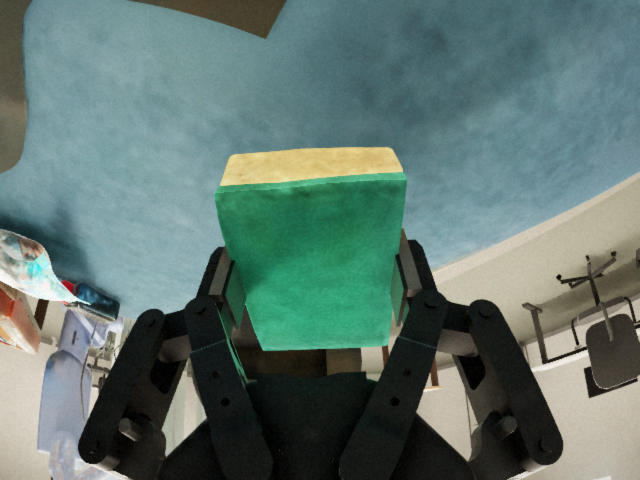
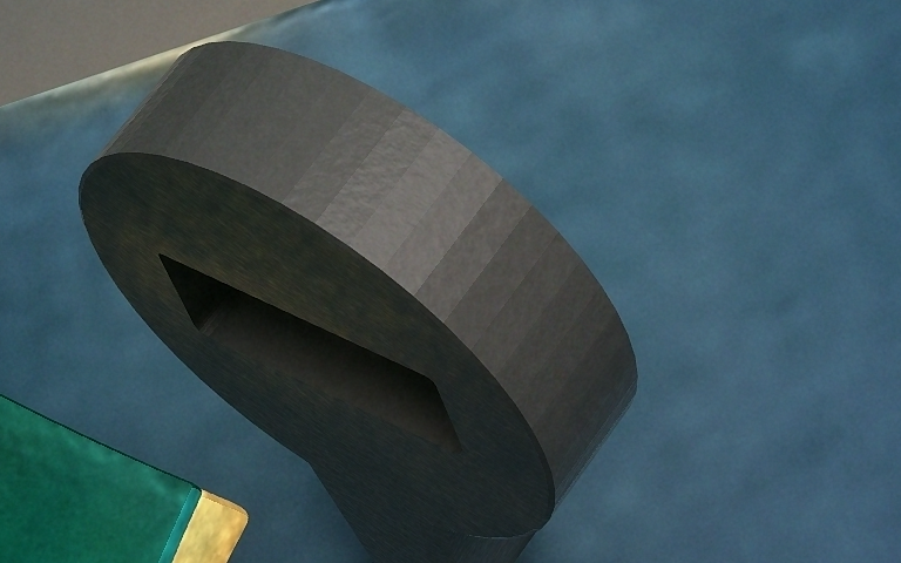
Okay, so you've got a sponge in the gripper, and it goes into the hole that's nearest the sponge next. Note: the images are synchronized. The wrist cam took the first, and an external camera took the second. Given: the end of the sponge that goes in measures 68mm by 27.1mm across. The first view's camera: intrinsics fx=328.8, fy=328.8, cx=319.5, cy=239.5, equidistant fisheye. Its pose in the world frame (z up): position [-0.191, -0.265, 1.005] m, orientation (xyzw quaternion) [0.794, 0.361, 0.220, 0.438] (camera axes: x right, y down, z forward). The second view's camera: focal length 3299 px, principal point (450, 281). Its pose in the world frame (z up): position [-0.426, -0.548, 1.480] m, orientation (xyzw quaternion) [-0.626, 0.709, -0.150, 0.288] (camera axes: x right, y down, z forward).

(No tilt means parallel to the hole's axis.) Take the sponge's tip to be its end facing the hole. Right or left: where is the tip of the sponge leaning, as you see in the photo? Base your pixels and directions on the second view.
left
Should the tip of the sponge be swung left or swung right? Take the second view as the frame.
It should be swung right.
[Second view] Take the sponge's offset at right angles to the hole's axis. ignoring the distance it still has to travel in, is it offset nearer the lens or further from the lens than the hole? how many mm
further from the lens, 26.3 mm
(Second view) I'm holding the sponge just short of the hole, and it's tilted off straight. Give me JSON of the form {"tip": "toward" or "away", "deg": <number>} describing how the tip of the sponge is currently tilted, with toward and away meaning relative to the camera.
{"tip": "toward", "deg": 15}
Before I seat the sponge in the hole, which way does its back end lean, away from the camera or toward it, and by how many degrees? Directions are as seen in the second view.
Away from the camera, by 15 degrees.
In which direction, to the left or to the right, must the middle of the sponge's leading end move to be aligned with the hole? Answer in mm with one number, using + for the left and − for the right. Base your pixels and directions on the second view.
-23.6
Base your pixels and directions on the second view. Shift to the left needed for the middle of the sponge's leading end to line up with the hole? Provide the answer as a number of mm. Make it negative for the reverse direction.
-23.6
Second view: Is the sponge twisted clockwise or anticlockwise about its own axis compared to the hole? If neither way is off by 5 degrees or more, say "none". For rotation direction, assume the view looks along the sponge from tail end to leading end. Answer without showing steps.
none
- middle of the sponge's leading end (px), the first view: (323, 331)
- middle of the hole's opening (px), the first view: (272, 358)
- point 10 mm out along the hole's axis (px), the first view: (269, 355)
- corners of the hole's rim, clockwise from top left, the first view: (222, 337), (325, 335), (327, 378), (220, 378)
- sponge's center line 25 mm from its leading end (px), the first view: (321, 302)
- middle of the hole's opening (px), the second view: (310, 354)
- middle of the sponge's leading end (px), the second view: (96, 436)
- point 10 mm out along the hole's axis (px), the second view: (281, 392)
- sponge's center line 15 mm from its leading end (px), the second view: (62, 503)
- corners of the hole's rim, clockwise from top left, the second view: (156, 251), (434, 379), (467, 459), (197, 331)
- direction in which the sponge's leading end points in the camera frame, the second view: [0.44, -0.89, 0.12]
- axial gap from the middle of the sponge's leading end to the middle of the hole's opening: 32.3 mm
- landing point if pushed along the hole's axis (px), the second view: (190, 317)
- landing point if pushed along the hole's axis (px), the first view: (325, 344)
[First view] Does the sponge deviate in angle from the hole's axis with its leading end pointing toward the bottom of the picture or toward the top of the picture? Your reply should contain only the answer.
down
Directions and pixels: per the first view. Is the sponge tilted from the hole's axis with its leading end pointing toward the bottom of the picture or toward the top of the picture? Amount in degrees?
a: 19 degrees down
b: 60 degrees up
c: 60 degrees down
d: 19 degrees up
a
